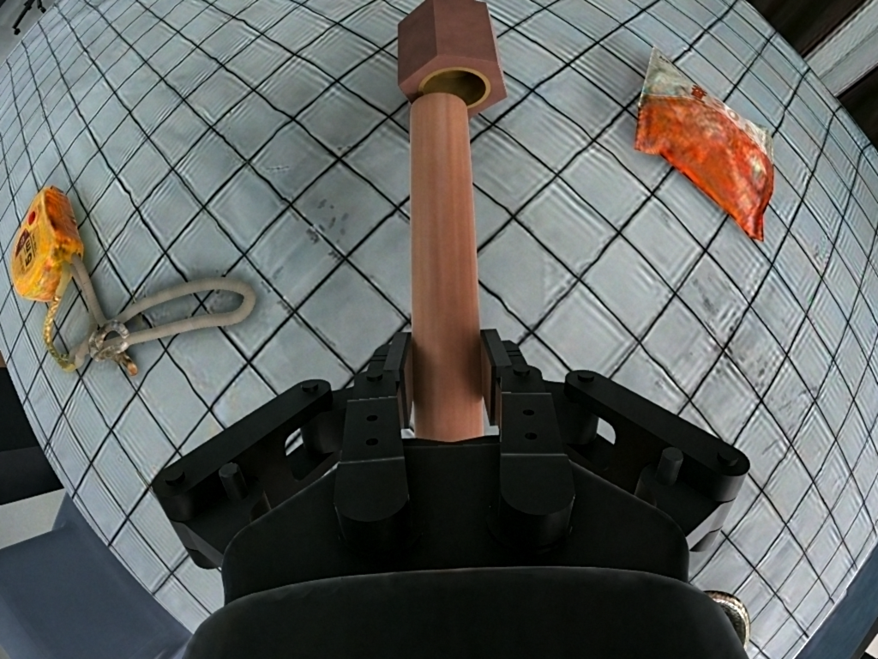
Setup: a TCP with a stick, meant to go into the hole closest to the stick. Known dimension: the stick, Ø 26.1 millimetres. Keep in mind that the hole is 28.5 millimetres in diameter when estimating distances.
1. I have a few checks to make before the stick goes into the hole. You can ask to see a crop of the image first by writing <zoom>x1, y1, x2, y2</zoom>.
<zoom>320, 10, 610, 300</zoom>
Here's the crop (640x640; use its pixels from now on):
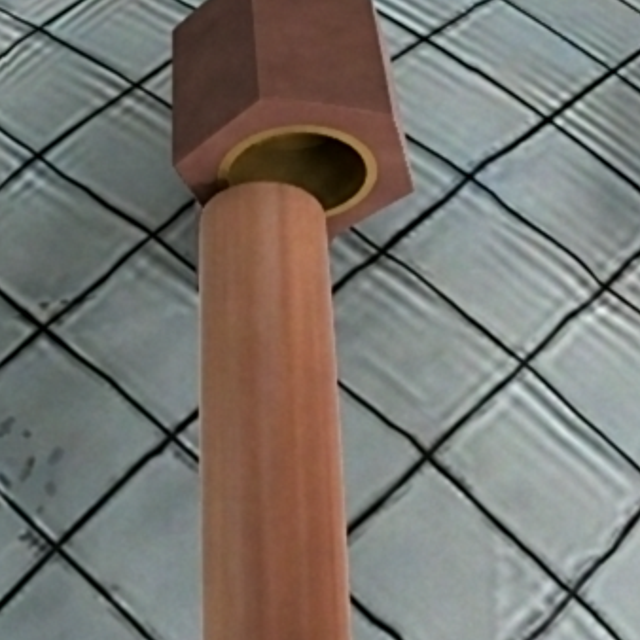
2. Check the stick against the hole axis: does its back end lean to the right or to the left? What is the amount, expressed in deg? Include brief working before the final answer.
Leading end at (262, 217)
50 mm back along its center line: (269, 424)
If it were straight, that would be at (275, 427)
The difference has a component of 5.9 px to the left
At about 5.34 px/mm, that's 5.9 / 5.34 = 1.1 mm
Its back end leans asin(1.1 / 50) = 1° that way, so its leading end points to the right
Answer: Left, 1°
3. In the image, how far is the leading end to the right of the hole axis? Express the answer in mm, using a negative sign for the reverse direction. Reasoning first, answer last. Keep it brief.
Leading end at (262, 217), hole at (297, 176)
Gap along the axis ≈ 5.0 mm
Pushed straight in, it lands at (261, 199)
Its miss has a component of 38.0 px to the left
Scale that way ≈ 4.81 px/mm
Offset = 38.0 / 4.81 = 7.9 mm
Answer: -7.9
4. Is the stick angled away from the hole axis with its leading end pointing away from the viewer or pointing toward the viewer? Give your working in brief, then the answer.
Leading end at (262, 217)
50 mm back along its center line: (269, 424)
If it were straight, that would be at (275, 427)
The difference has a component of 3.3 px toward the viewer
At about 2.09 px/mm, that's 3.3 / 2.09 = 1.6 mm
Its back end leans asin(1.6 / 50) = 2° that way, so its leading end points away from the viewer
Answer: Away
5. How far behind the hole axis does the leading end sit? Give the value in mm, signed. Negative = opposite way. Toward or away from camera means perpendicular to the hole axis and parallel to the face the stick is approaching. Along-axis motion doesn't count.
7.0
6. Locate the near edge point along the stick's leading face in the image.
(258, 178)
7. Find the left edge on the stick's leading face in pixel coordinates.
(200, 221)
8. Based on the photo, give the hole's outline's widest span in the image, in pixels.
139 px
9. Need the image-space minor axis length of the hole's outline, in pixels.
83 px
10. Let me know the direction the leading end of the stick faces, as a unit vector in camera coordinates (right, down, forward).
[-0.03, -0.99, 0.12]
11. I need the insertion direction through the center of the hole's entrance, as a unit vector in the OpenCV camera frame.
[-0.05, -0.99, 0.09]
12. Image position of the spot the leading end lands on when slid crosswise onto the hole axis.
(299, 194)
